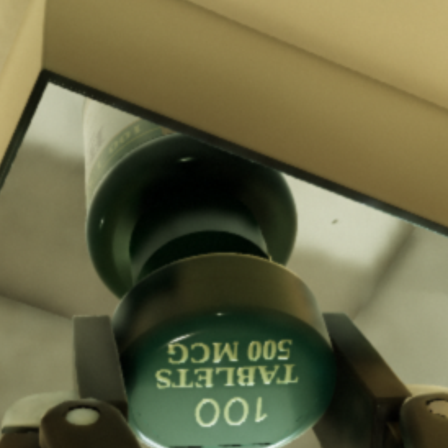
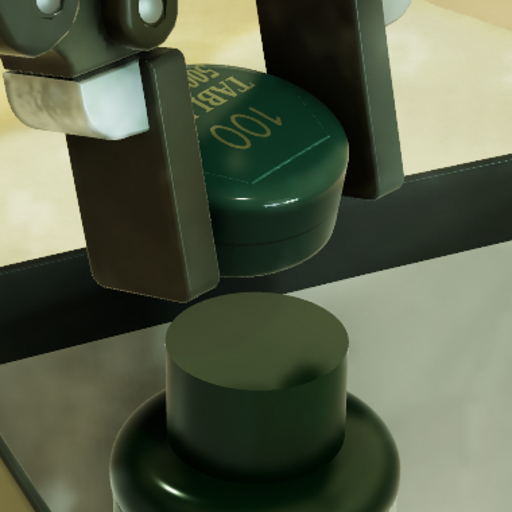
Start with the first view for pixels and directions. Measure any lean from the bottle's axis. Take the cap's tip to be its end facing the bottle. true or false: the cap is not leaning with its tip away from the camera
true
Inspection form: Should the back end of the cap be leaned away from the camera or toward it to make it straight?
The back end should be leaned 9° toward the camera.
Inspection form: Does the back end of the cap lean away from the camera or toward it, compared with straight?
The back end leans 9° away from the camera.
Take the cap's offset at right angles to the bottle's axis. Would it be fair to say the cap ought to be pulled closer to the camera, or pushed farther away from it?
pushed
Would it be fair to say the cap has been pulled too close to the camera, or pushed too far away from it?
pulled
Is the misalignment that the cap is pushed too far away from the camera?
No
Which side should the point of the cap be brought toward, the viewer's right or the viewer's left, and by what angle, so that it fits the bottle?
The viewer's left, 3°
